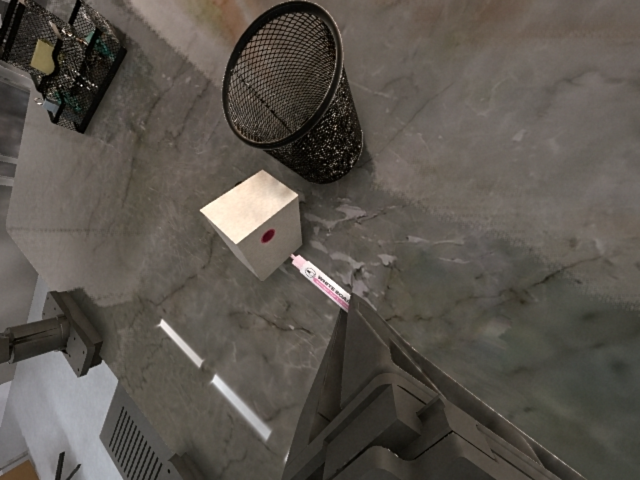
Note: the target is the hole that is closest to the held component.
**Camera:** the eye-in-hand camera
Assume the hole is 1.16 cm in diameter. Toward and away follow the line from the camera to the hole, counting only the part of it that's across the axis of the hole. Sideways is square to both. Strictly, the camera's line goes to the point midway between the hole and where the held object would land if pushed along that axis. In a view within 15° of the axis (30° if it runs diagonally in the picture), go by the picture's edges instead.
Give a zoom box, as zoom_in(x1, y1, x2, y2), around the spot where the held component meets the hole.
zoom_in(230, 190, 330, 290)
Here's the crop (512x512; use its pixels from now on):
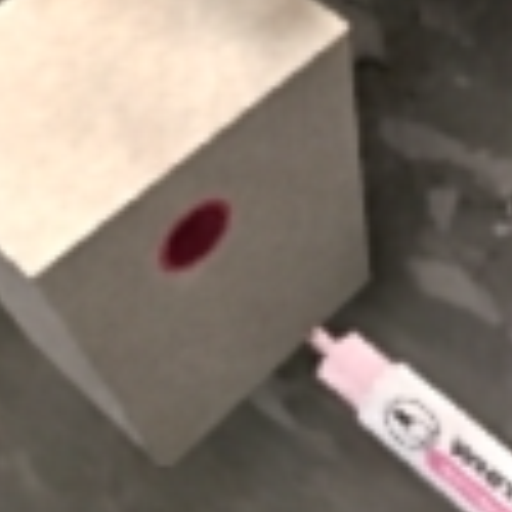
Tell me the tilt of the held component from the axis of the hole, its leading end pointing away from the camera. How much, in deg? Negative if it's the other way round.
-1
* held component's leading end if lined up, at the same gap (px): (310, 333)
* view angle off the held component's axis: 69°
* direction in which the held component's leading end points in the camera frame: [-0.76, -0.58, 0.29]
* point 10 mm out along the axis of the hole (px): (240, 273)
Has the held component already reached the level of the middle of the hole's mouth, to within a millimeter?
no
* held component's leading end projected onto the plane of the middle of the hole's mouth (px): (192, 231)
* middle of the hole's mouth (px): (196, 236)
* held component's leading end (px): (308, 330)
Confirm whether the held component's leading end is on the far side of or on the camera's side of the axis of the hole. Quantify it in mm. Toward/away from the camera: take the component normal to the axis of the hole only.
camera's side, 1.6 mm
